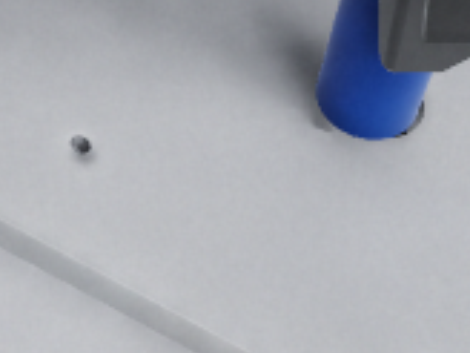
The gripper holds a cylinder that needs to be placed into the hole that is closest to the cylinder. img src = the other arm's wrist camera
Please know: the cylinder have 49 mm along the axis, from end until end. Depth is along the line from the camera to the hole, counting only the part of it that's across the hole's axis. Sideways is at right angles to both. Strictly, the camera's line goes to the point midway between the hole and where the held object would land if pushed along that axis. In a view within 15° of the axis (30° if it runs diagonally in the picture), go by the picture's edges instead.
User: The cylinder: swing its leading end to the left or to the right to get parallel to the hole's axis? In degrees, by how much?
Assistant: 8° left
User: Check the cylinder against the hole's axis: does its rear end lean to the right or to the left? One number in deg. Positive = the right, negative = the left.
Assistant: -8
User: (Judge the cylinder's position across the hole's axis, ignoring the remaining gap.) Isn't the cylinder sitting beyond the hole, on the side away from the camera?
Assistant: No
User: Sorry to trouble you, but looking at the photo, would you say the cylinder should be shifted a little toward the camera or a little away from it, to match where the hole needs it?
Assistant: away
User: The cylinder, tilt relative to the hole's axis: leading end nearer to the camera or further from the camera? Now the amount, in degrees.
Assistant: 11° further
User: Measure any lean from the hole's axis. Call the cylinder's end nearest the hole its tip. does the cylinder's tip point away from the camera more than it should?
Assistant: yes
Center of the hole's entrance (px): (372, 92)
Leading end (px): (366, 97)
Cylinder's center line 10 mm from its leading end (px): (375, 69)
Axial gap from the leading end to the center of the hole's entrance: 5 mm
